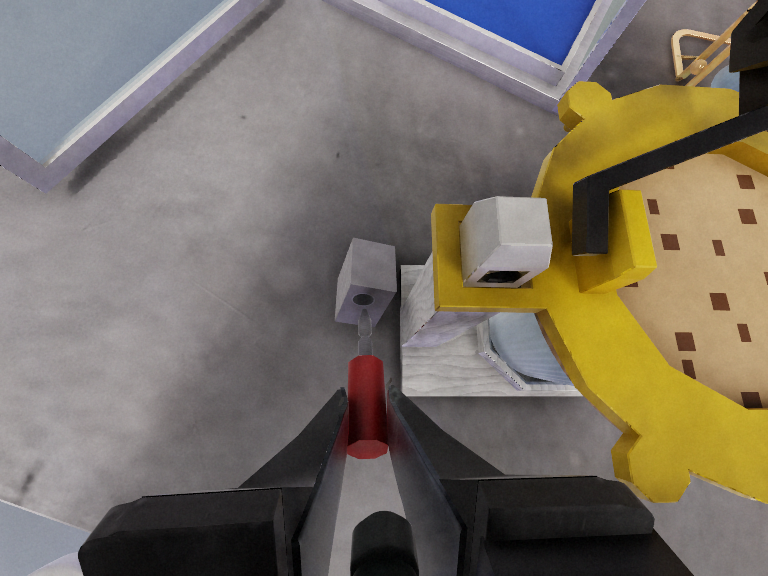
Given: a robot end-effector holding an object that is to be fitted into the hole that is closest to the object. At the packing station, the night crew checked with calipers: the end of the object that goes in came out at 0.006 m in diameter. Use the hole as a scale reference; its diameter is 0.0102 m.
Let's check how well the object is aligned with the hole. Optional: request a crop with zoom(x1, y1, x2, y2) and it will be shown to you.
zoom(310, 260, 410, 360)
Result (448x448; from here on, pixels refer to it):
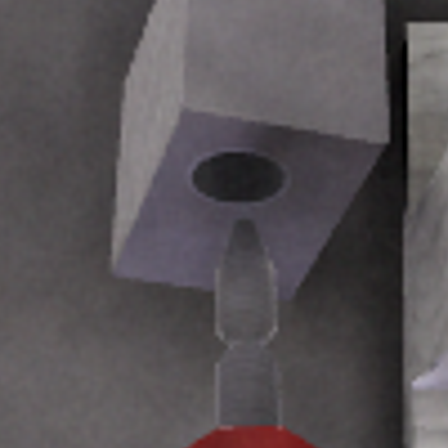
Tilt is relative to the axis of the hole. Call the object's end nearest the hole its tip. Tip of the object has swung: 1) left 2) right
1
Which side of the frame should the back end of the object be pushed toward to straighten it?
Left
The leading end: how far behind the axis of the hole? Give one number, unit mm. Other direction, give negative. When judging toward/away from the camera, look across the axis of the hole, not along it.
-0.2
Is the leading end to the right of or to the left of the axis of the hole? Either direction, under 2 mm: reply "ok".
ok
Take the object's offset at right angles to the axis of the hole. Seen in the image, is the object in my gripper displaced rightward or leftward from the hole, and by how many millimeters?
Rightward, 0.7 mm
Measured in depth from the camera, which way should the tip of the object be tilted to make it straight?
Toward the camera
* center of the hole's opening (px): [238, 178]
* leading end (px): [244, 225]
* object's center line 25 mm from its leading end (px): [248, 410]
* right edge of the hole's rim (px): [285, 179]
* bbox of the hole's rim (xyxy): [191, 152, 285, 203]
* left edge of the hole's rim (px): [191, 177]
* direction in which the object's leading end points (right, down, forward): [-0.06, -0.66, 0.75]
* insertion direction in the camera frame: [-0.01, -0.81, 0.58]
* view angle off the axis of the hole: 56 degrees
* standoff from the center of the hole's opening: 6.2 mm
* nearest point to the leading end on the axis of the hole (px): [237, 226]
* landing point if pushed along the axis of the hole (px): [245, 177]
